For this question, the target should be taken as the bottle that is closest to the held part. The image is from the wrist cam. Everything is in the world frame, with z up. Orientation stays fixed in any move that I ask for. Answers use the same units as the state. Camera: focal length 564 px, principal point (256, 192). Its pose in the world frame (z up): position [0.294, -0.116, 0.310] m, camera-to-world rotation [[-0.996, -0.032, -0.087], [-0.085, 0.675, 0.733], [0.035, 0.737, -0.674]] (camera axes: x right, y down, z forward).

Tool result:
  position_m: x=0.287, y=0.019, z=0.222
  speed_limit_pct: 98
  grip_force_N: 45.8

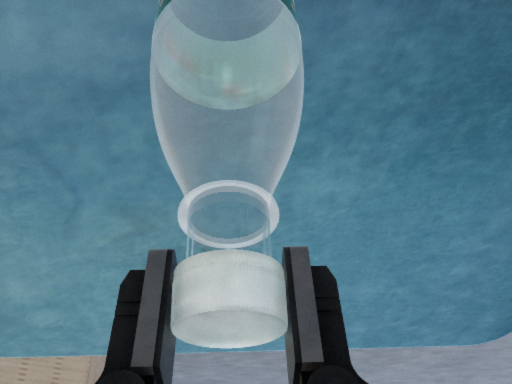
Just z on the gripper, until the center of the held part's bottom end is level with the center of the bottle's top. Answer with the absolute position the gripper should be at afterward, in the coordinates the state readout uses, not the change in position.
x=0.287, y=0.019, z=0.218
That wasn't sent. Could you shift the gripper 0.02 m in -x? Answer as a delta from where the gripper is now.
x=-0.020, y=0.000, z=0.000
